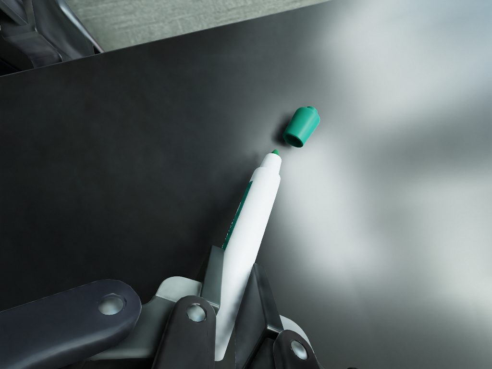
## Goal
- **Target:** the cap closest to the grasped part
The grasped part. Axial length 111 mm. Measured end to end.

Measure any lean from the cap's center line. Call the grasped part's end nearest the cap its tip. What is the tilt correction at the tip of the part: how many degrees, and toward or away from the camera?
19° toward the camera

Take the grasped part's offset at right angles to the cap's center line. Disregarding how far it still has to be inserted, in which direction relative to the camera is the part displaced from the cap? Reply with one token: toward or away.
toward

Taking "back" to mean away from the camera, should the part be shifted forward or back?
back

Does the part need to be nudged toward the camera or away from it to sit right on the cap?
Away from it

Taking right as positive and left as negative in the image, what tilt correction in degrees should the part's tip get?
12°

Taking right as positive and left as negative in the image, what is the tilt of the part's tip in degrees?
-12°

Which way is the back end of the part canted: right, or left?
It's canted right.

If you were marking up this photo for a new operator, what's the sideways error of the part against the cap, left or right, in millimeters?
Left, 5 mm
